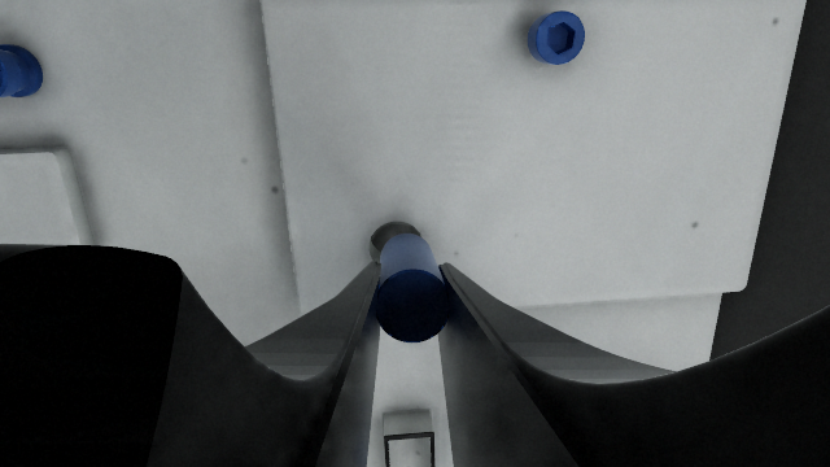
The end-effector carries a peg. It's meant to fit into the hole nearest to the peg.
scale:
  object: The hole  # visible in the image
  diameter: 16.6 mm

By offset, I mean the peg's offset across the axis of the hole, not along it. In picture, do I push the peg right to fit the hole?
No
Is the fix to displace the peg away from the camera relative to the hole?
No
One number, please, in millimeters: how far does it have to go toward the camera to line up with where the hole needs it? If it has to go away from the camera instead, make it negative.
+2.3 mm
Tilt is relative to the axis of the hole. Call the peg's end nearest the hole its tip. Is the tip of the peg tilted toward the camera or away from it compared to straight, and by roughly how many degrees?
Away from the camera, 11.3°
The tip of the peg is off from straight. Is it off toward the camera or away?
away
